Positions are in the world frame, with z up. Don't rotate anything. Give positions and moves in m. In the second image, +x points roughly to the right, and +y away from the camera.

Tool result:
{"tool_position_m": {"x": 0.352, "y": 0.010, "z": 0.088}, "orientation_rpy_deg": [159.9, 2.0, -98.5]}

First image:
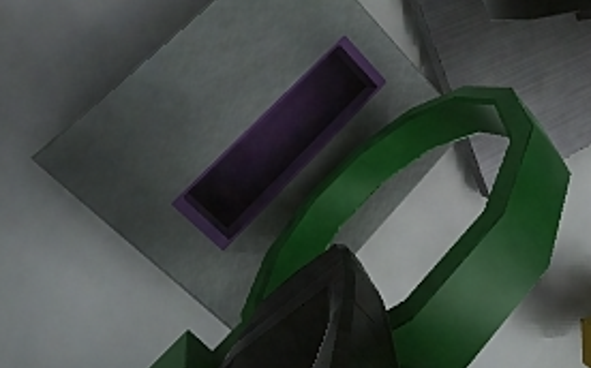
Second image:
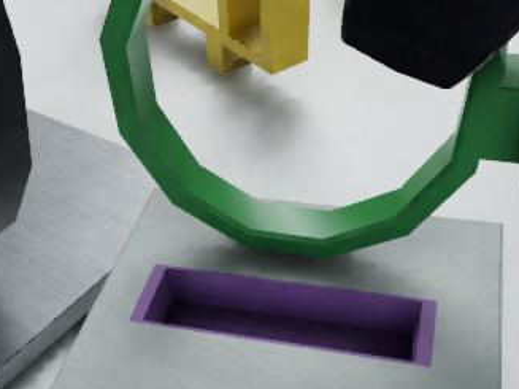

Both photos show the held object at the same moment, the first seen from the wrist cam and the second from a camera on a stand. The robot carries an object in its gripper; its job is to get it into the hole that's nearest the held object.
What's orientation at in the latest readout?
[159.9, 2.0, -98.5]

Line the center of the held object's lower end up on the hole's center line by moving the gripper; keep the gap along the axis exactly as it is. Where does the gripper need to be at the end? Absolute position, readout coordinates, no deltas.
{"x": 0.352, "y": -0.011, "z": 0.088}

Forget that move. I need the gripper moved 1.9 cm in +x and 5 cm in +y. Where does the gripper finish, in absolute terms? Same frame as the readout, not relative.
{"x": 0.371, "y": 0.060, "z": 0.088}
